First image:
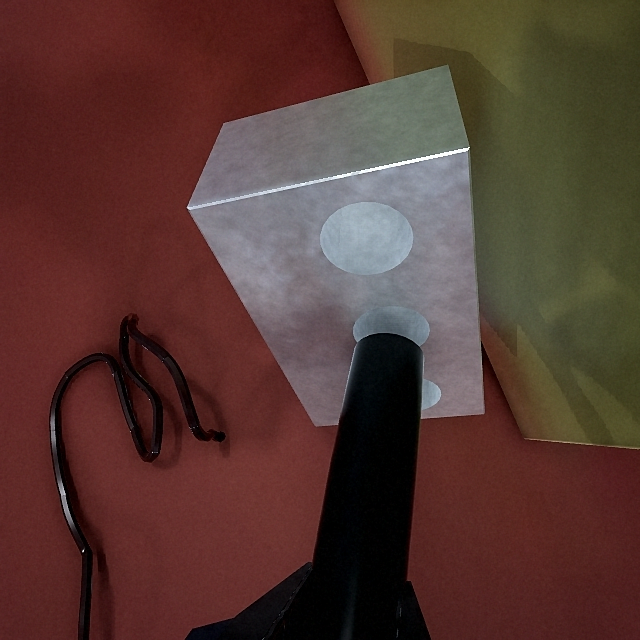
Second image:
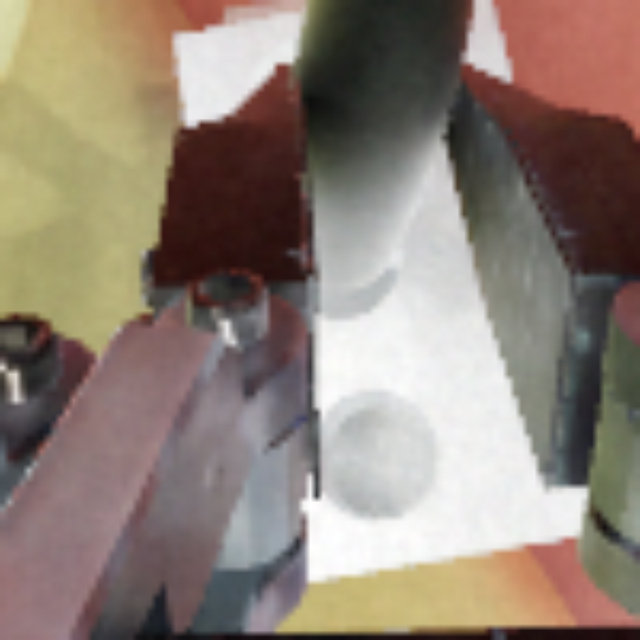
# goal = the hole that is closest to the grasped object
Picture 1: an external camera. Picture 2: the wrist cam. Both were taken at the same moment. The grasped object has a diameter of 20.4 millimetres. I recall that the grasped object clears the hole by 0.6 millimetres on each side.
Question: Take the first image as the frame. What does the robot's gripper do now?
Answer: Tilt the grasped object's tail end 7° right, pivoting on its leading end. Move the grasped object 1 mm right and 3 mm towards the camera. Then slide it straight in.
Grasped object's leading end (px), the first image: (389, 352)
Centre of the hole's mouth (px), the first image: (390, 332)
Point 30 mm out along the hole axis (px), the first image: (393, 426)
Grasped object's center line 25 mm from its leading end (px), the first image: (378, 433)
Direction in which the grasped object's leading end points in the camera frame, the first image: [0.20, -0.77, 0.60]
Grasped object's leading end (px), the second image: (340, 237)
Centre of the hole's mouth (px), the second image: (339, 260)
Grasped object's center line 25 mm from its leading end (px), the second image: (349, 193)
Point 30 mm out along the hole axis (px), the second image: (324, 218)
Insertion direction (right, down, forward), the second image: [0.11, 0.32, 0.94]
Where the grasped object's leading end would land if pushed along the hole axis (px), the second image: (342, 244)
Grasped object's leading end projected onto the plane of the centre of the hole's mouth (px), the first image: (388, 338)
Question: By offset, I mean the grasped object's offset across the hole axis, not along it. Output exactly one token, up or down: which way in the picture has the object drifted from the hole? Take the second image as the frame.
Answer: up
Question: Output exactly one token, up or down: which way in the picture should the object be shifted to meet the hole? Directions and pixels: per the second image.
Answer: down
